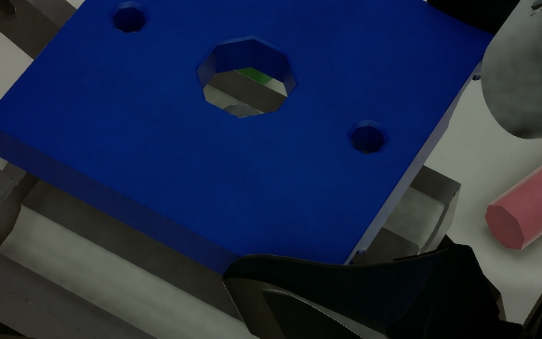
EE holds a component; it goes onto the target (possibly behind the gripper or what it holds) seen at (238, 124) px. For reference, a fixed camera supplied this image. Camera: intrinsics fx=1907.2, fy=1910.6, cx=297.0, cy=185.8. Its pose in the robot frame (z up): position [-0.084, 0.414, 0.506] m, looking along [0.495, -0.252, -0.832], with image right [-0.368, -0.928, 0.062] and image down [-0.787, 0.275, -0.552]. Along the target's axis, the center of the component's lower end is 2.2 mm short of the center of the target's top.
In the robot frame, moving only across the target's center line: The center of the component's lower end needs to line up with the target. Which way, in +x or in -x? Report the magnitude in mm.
-x, 2.9 mm

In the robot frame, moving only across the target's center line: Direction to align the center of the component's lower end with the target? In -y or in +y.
+y

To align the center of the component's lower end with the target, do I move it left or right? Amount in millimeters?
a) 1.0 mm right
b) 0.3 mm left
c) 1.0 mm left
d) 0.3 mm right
c

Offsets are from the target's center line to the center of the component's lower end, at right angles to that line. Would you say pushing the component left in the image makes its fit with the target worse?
No

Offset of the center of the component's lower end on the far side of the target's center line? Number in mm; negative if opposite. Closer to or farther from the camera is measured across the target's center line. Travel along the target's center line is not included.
+3.6

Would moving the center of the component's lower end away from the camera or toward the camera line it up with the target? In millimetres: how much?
Toward, 3.6 mm

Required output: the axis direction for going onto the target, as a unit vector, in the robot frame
[0.00, 0.00, -1.00]

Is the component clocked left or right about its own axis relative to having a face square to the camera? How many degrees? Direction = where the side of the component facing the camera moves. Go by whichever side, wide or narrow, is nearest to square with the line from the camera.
Left, 27°

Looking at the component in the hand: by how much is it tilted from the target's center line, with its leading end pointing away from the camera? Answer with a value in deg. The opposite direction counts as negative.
-1

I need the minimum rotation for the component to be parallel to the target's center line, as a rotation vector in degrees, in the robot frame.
[-1, 0, 0]
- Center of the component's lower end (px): (244, 107)
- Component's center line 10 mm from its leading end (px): (246, 82)
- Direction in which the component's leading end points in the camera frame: [-0.07, 0.56, 0.83]
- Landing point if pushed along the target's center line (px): (243, 112)
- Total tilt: 1°
